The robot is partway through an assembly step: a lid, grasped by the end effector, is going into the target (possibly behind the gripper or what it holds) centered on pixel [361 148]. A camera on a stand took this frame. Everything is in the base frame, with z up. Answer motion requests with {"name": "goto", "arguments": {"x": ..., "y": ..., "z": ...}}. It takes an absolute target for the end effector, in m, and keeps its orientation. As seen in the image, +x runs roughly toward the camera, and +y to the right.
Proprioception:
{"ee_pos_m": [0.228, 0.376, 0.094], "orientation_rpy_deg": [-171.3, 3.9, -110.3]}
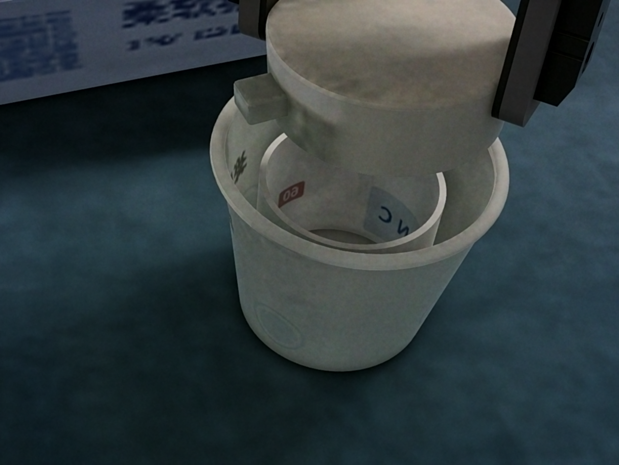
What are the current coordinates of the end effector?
[0.228, 0.376, 0.094]

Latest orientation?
[-171.3, 3.9, -110.3]

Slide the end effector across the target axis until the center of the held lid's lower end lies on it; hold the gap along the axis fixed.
{"name": "goto", "arguments": {"x": 0.224, "y": 0.373, "z": 0.094}}
